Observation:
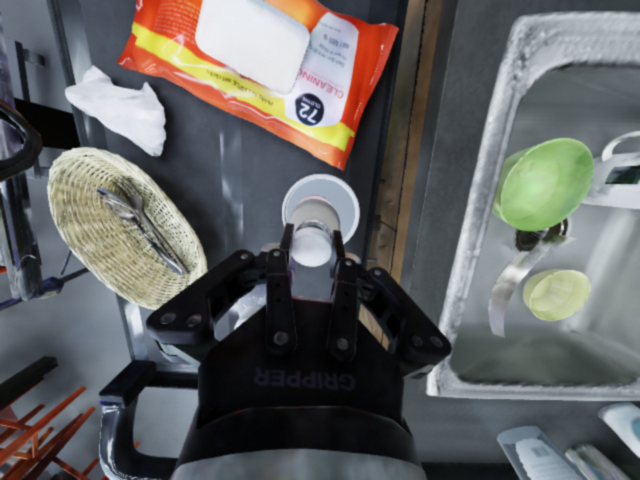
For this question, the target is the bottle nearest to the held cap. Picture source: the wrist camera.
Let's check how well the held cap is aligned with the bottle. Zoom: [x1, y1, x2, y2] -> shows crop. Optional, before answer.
[270, 190, 370, 290]
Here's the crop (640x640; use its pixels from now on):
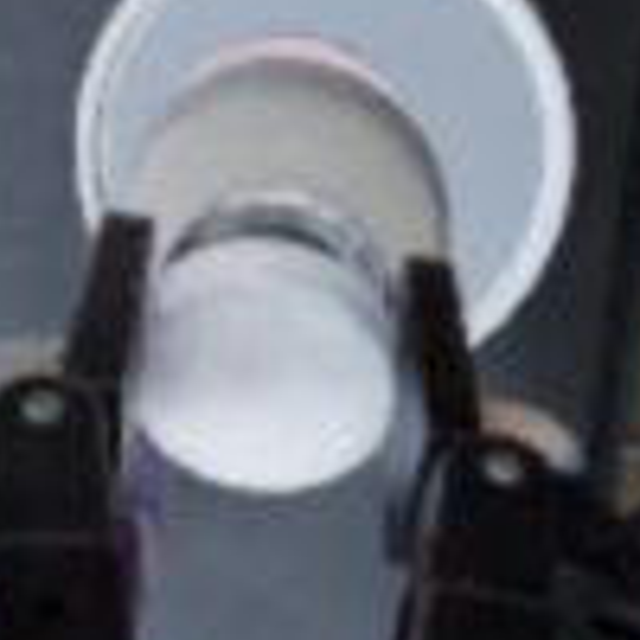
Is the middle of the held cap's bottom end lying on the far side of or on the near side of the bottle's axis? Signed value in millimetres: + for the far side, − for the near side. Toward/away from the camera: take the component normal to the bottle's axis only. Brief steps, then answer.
Leading end at (266, 348), bottle at (273, 319)
Gap along the axis ≈ 14.3 mm
Pushed straight on, it lands at (270, 317)
Its miss has a component of 1.2 px to the near side
Scale that way ≈ 6.81 px/mm
Offset = 1.2 / 6.81 = 0.2 mm
Answer: -0.2
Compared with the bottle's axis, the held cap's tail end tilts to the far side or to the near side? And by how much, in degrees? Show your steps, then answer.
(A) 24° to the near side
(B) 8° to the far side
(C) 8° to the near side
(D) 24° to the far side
Leading end at (266, 348)
10 mm back along its center line: (259, 401)
If it were straight, that would be at (263, 373)
The difference has a component of 30.4 px to the far side
At about 7.65 px/mm, that's 30.4 / 7.65 = 4.0 mm
Its tail end leans asin(4.0 / 10) = 24° that way, so its leading end points to the near side
Answer: D
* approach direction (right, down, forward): [0.00, -0.28, 0.96]
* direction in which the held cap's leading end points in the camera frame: [0.05, -0.64, 0.77]
